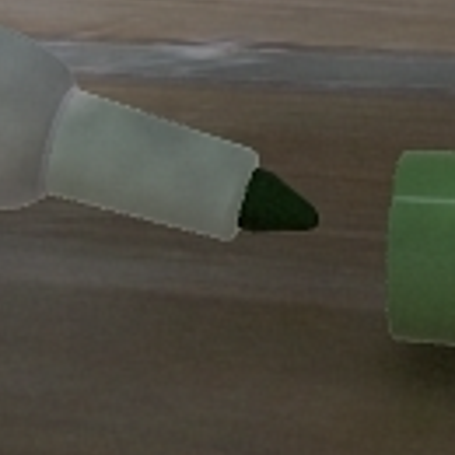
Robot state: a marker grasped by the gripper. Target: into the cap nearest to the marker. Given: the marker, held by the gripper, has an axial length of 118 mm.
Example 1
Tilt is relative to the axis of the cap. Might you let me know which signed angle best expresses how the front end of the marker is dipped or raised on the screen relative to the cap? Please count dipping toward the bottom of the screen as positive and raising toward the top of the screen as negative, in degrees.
+14°
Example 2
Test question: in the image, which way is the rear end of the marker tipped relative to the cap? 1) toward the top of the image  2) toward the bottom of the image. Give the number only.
1
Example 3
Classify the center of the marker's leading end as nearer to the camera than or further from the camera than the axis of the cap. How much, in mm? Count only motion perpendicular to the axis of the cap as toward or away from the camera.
Can't tell exactly from this view: probably between 3 mm nearer and 7 mm further. A closer look or another angle would help.
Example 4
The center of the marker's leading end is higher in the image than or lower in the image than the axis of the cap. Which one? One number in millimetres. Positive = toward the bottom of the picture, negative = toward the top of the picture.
-2
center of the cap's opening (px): [399, 245]
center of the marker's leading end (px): [320, 221]
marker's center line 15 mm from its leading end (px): [149, 170]
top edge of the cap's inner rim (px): [403, 163]
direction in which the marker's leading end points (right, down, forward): [0.94, 0.29, -0.17]
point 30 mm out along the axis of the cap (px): [50, 226]
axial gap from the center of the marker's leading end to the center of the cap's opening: 7 mm
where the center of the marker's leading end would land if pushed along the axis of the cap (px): [399, 225]
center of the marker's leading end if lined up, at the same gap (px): [320, 241]
